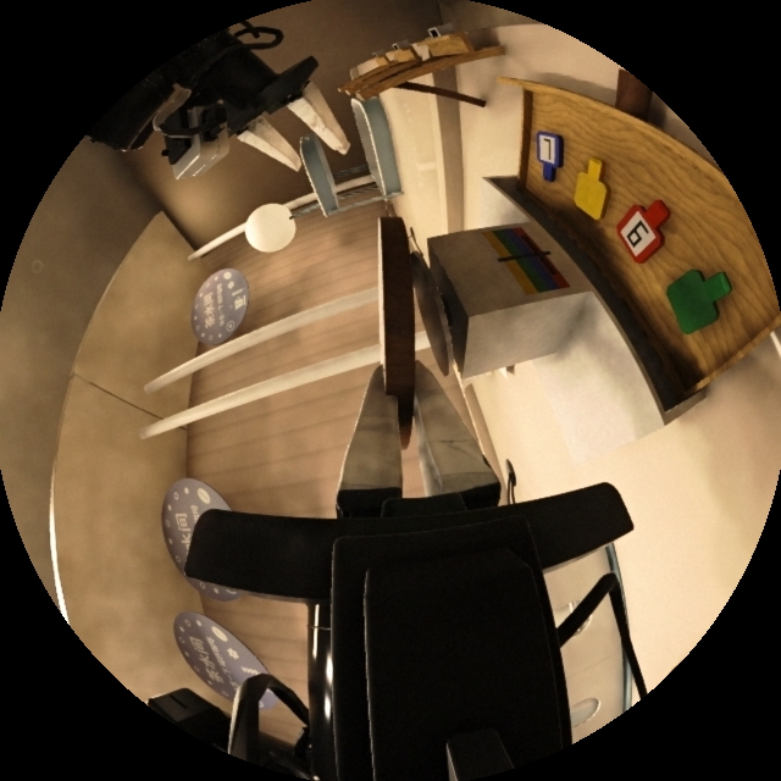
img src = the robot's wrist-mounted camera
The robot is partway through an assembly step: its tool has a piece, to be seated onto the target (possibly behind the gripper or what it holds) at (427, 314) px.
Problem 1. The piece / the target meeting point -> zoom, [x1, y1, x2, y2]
[180, 160, 530, 510]
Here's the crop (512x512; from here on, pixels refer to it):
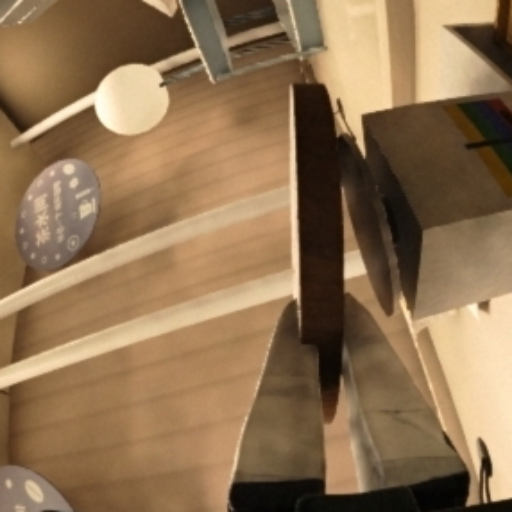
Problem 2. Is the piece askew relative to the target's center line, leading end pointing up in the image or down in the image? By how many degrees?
Down, 15°
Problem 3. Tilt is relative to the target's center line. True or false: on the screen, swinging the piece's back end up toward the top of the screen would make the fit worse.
True
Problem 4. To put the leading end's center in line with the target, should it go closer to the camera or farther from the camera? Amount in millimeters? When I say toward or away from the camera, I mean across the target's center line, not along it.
Hard to tell from this view: probably between 16 mm closer and 7 mm farther. A closer look or another angle would help.
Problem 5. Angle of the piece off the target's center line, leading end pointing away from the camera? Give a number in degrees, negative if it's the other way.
4
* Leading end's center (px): (321, 253)
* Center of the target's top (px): (362, 226)
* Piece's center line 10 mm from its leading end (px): (296, 254)
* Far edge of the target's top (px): (353, 230)
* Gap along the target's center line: 19 mm
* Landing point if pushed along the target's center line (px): (366, 241)
